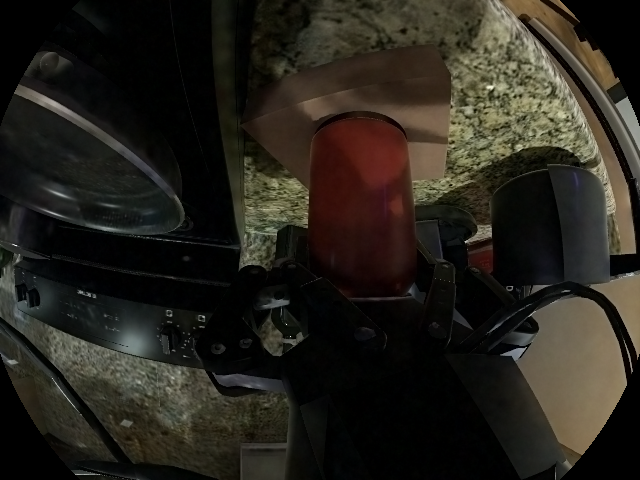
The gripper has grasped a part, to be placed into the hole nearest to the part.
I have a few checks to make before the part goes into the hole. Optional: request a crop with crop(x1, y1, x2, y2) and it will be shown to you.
crop(170, 20, 520, 370)
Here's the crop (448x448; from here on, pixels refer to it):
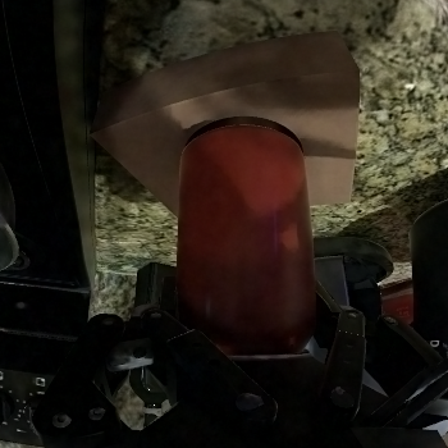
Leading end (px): [242, 157]
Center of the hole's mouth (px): [243, 158]
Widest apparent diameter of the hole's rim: 120 px
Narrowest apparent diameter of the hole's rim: 74 px
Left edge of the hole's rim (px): [184, 161]
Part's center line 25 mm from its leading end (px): [243, 195]
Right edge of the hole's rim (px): [302, 158]
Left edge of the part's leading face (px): [184, 161]
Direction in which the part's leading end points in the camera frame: [0.02, -0.99, 0.14]
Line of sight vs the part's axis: 59°
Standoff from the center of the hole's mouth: 6 mm
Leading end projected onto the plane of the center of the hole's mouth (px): [241, 150]

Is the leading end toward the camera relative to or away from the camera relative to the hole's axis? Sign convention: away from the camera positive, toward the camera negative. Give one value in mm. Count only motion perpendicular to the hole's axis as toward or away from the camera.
-9

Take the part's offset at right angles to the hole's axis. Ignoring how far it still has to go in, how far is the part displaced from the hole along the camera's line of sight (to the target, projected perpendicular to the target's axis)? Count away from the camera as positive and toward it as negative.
-9 mm

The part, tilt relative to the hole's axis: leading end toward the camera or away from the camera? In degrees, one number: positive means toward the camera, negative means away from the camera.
7
